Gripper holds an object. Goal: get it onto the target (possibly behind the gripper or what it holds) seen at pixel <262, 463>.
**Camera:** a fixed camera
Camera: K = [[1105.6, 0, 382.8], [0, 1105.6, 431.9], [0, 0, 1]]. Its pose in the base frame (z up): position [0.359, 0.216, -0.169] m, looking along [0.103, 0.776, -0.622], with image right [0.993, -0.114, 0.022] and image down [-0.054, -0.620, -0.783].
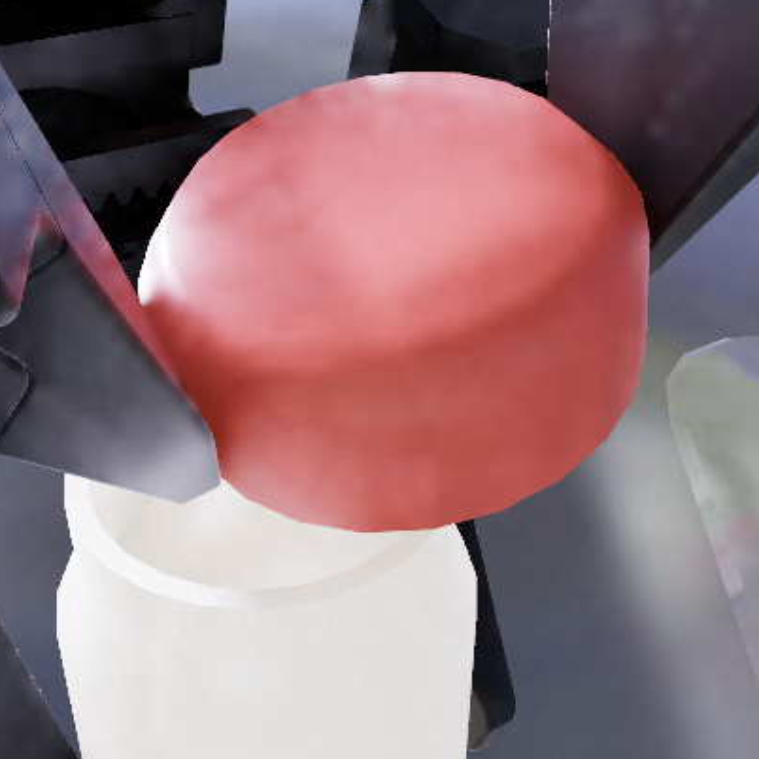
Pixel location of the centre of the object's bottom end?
[406, 344]
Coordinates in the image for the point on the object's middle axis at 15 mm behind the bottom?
[381, 209]
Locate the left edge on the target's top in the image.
[64, 464]
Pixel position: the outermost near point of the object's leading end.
[427, 530]
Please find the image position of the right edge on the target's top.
[457, 461]
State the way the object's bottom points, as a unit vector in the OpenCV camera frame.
[0.15, 0.66, 0.74]
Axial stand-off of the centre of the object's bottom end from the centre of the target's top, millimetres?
7 mm
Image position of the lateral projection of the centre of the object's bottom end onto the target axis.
[258, 400]
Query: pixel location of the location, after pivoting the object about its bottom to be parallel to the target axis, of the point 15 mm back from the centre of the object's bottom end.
[413, 191]
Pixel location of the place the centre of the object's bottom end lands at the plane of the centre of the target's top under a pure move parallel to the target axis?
[404, 405]
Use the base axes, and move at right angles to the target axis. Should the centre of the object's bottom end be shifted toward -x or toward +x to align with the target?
-x
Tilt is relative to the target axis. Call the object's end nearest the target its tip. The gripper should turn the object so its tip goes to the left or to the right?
So the tip goes to the left.
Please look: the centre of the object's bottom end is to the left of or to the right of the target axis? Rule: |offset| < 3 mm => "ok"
Right
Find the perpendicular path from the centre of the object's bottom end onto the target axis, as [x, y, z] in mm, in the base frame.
[-13.4, -7.3, 0.0]
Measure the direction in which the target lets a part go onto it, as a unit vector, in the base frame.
[0.00, 0.00, -1.00]
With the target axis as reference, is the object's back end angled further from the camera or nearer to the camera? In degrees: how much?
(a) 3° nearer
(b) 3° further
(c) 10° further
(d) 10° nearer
d
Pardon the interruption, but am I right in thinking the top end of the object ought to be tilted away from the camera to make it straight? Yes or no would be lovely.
Yes
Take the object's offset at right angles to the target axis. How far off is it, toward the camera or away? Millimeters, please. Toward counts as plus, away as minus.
-8 mm
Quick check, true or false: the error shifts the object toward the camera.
False
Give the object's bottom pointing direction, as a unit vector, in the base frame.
[0.19, 0.15, -0.97]
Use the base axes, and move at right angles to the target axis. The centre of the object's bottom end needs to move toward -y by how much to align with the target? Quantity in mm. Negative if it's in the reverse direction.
+7
